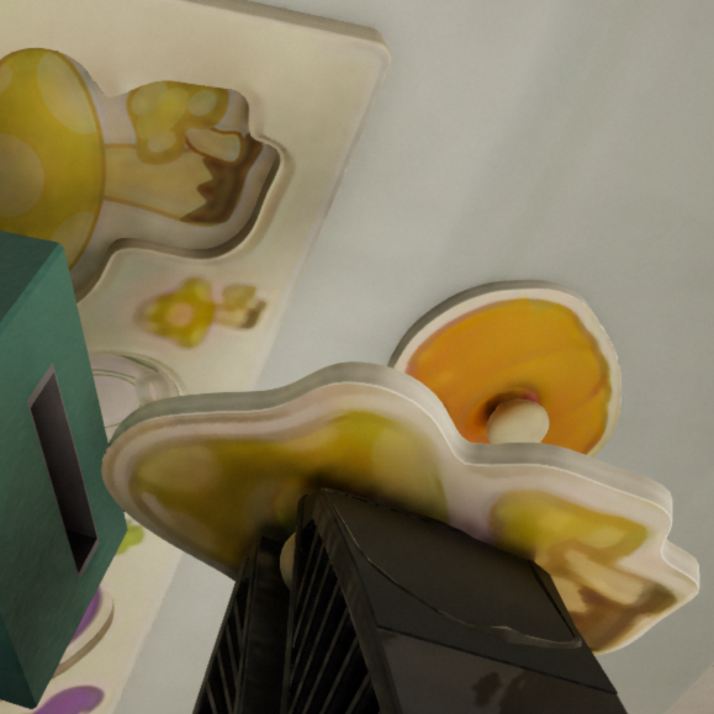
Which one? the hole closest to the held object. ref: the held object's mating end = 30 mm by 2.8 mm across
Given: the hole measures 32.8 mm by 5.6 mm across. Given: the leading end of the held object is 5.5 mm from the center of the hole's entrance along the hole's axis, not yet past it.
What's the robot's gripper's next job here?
Swing the held object's back end 4.0° toward the bottom of the picture, pivoting on its leading end. Twist it 2.0° clockwise, as seen from its back end. Shift the held object 2.2 mm toward the bottom of the picture and 2.6 mm away from the viewer. Then guide it straight in.

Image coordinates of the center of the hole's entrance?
(67, 478)

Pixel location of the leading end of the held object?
(106, 469)

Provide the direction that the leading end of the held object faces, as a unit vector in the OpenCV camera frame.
[-0.97, -0.12, 0.19]

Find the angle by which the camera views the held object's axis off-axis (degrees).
70.3°

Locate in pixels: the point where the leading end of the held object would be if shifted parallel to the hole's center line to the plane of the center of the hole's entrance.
(64, 458)
